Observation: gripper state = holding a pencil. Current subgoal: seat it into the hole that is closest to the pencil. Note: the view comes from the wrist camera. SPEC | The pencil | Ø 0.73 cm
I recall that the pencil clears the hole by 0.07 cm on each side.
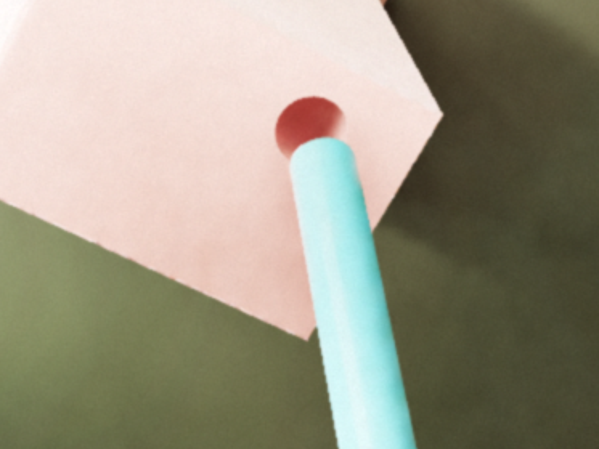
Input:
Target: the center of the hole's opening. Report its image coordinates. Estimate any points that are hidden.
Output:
(311, 131)
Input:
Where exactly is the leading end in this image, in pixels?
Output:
(321, 157)
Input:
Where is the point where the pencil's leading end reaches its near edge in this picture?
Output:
(311, 135)
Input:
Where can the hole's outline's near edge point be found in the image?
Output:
(299, 98)
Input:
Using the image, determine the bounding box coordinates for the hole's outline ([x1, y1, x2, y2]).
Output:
[274, 96, 348, 166]
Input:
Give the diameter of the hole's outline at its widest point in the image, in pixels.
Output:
74 px
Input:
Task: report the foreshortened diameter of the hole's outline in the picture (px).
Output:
69 px
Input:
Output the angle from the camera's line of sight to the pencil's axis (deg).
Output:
46°
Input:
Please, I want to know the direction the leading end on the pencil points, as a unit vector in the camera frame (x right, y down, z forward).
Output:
[-0.13, -0.76, 0.64]
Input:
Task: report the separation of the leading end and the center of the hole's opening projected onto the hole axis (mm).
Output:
17.1 mm
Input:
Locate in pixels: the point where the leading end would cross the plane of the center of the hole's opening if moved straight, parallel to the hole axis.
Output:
(303, 106)
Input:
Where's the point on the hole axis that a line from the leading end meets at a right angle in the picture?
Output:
(330, 183)
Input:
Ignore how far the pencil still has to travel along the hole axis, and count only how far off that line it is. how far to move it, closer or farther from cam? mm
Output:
farther, 3.3 mm
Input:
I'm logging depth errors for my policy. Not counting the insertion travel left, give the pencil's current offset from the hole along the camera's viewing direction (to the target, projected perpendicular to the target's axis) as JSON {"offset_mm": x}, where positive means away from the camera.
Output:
{"offset_mm": -3.3}
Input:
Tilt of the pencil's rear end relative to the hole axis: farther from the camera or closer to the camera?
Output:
farther
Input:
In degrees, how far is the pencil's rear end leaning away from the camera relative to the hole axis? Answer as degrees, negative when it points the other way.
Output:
24
